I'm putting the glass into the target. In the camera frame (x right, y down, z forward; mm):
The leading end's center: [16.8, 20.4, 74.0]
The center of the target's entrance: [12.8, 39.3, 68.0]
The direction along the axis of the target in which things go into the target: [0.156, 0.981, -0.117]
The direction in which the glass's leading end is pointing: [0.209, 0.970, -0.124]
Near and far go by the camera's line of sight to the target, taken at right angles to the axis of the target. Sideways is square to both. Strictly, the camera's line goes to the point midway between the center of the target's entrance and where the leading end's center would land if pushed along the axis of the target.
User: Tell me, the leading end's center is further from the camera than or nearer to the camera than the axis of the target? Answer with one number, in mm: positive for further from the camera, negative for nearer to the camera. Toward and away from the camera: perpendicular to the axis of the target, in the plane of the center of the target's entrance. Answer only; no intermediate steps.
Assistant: 4.8
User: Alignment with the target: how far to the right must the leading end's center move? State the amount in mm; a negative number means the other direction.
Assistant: -6.3
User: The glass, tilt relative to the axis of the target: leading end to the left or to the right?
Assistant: Right
